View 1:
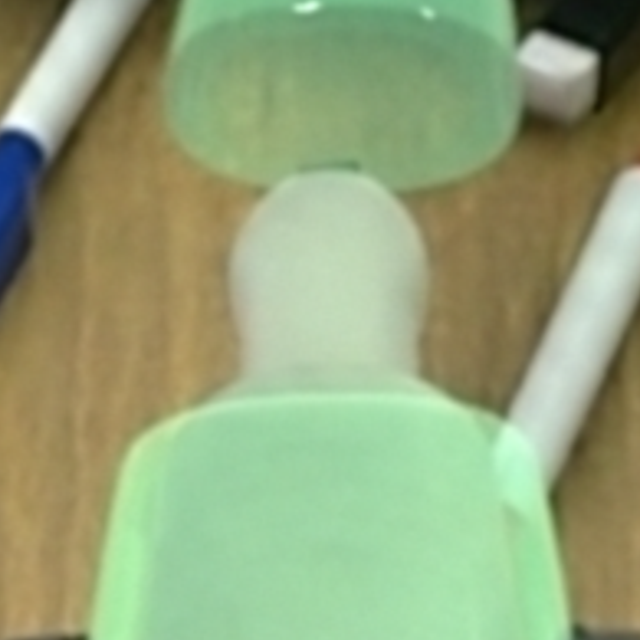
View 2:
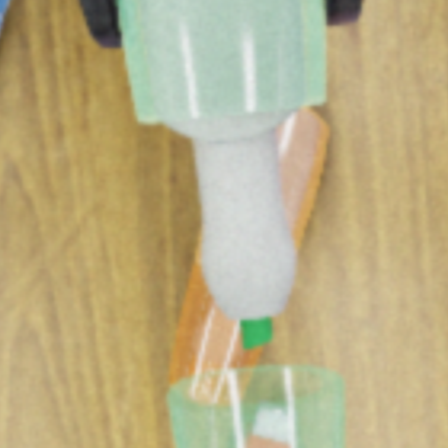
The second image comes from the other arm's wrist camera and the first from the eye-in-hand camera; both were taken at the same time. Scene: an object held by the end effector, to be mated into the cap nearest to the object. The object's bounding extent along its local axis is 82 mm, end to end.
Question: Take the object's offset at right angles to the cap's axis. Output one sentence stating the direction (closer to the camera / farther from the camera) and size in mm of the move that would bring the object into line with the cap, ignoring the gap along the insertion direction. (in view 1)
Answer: Move it 2.1 mm closer to the camera.
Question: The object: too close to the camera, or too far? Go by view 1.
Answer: Too far
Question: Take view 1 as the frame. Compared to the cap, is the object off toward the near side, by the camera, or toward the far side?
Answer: Toward the far side, 2.1 mm.
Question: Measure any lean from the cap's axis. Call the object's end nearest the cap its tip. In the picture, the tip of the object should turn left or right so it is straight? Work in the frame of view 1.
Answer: right
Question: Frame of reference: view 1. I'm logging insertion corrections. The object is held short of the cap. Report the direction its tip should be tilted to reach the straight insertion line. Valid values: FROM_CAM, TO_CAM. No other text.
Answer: FROM_CAM
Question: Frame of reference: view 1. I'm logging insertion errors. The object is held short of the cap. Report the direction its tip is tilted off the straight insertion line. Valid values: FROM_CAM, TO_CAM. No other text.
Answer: TO_CAM
